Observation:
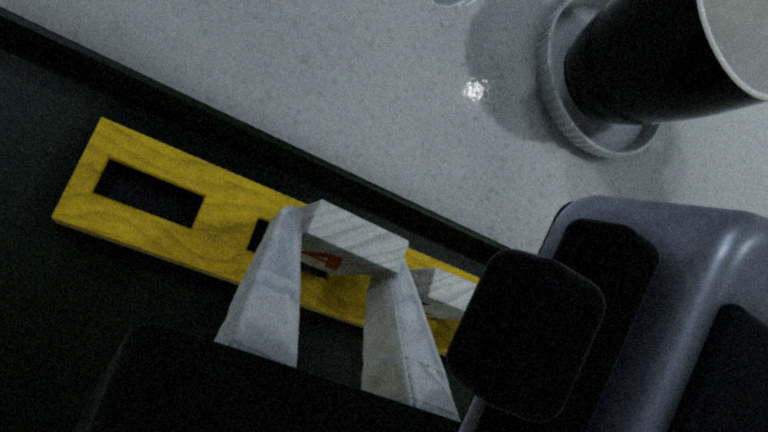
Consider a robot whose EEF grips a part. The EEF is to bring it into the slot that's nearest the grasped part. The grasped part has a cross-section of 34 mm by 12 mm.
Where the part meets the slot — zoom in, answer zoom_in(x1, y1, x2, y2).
zoom_in(220, 140, 420, 340)
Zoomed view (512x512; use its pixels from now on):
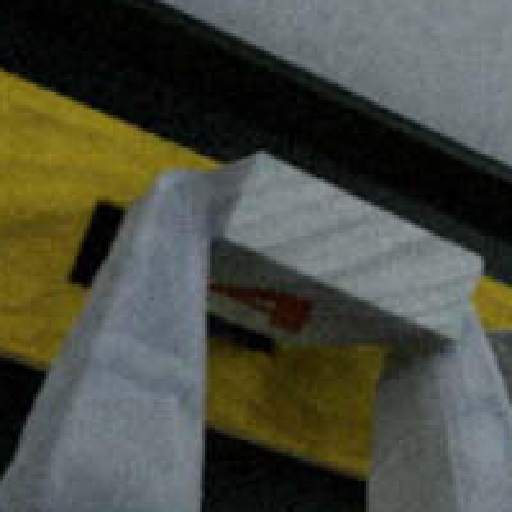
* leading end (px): (213, 274)
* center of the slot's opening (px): (188, 279)
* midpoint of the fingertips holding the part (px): (303, 257)
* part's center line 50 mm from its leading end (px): (341, 253)
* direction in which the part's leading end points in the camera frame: [-0.46, 0.11, 0.88]
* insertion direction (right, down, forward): [-0.45, 0.12, 0.88]
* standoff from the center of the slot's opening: 4.3 mm
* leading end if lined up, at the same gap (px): (196, 277)
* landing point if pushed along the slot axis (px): (205, 275)
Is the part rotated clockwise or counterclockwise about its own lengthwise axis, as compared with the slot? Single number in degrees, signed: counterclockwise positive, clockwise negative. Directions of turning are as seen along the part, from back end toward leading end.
-2
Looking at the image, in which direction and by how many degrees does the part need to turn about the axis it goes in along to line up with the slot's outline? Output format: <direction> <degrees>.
counterclockwise 2
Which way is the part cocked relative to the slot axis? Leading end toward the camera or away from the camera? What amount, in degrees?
0°
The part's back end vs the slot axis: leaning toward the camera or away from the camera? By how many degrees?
0°
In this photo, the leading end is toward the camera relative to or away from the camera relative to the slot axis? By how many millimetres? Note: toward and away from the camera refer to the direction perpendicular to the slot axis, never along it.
away, 2.9 mm
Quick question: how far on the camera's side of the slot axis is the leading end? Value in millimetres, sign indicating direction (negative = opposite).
-2.9
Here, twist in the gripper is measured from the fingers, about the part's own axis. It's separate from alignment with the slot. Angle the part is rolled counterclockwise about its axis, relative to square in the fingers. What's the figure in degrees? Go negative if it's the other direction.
0
